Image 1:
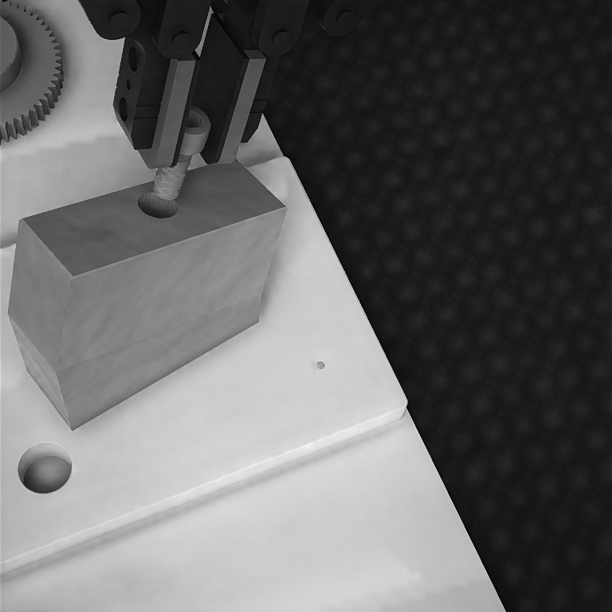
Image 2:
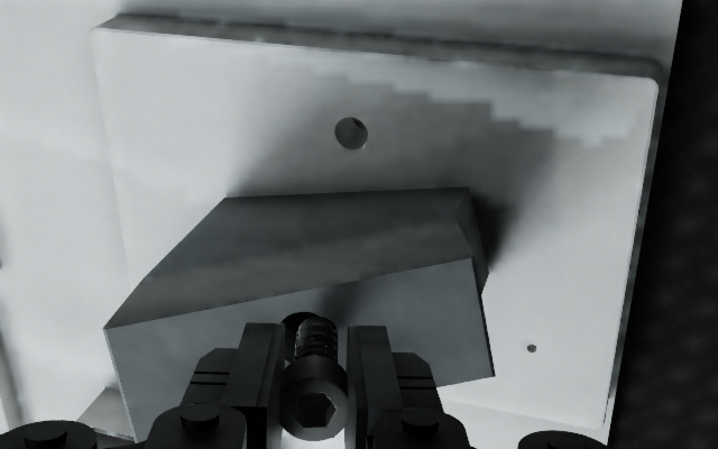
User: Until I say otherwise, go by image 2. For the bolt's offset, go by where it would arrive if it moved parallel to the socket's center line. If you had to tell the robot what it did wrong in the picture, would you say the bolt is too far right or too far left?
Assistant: I'd say it's too far right.
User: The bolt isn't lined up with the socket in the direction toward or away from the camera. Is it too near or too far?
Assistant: Too near
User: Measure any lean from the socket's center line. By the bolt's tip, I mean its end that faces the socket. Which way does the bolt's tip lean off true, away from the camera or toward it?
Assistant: Toward
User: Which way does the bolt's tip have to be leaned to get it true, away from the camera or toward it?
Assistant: Away
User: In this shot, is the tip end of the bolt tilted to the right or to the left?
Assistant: It's tilted to the left.
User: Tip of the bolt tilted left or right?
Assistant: Left
